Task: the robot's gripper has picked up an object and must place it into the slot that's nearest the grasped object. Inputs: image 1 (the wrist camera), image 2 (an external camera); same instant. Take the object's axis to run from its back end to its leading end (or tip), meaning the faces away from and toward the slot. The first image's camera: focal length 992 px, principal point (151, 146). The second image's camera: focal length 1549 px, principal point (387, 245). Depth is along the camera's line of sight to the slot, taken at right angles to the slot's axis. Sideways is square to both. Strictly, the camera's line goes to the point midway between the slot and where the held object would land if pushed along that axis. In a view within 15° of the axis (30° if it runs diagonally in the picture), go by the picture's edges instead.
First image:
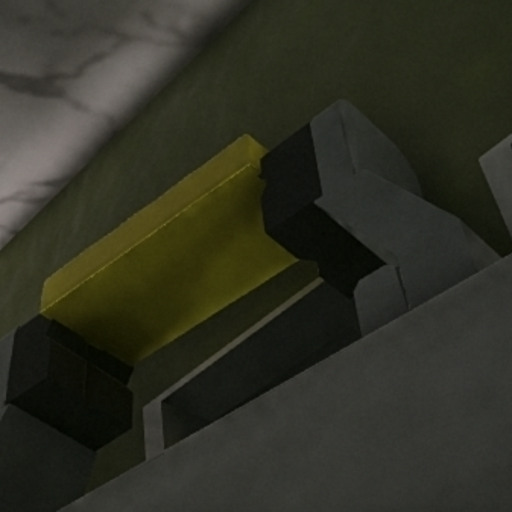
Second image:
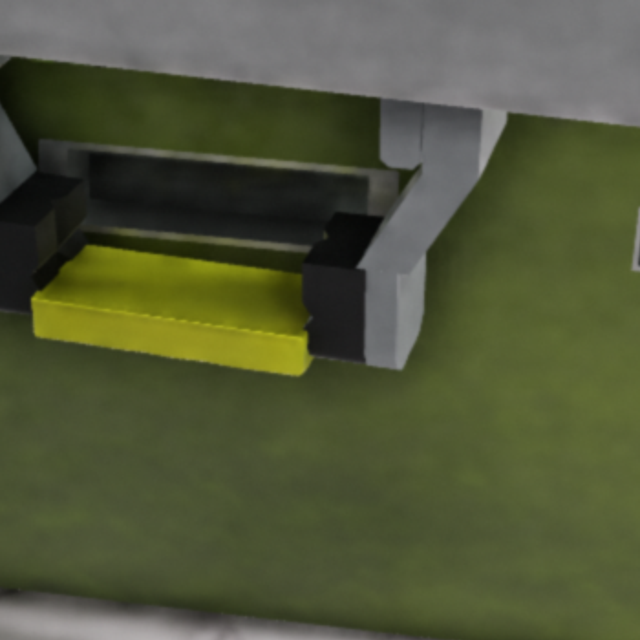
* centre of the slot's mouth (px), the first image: (265, 363)
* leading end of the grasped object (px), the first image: (225, 289)
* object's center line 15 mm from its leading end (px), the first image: (158, 241)
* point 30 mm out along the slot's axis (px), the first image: (105, 292)
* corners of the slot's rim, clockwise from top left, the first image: (160, 401), (377, 241), (398, 315), (165, 472)
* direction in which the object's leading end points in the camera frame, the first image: [0.70, 0.54, 0.46]
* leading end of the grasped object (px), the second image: (209, 279)
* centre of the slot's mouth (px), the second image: (216, 199)
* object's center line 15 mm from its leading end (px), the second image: (175, 324)
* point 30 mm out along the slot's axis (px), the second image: (169, 271)
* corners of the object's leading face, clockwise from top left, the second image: (83, 243), (339, 278), (338, 317), (85, 281)
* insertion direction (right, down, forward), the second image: [0.12, -0.37, 0.92]
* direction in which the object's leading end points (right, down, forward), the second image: [0.25, -0.43, 0.87]
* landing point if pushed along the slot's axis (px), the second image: (217, 265)
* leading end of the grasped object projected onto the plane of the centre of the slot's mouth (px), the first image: (254, 303)
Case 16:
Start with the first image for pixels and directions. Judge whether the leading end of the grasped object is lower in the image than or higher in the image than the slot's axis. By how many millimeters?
higher, 8 mm
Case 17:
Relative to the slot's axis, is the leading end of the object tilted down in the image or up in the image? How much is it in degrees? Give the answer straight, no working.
down, 8.2°
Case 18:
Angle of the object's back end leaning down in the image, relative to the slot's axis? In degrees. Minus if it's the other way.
-8.2
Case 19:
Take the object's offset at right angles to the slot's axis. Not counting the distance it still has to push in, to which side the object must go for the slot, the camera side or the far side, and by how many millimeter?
To the camera side, 9 mm.
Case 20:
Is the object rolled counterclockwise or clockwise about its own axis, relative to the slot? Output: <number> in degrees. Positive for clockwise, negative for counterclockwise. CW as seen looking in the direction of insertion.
-0.9
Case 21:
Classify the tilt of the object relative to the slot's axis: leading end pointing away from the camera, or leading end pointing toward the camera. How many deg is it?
away, 1.6°
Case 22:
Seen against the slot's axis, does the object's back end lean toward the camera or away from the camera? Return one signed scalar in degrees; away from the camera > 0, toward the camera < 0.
-1.6
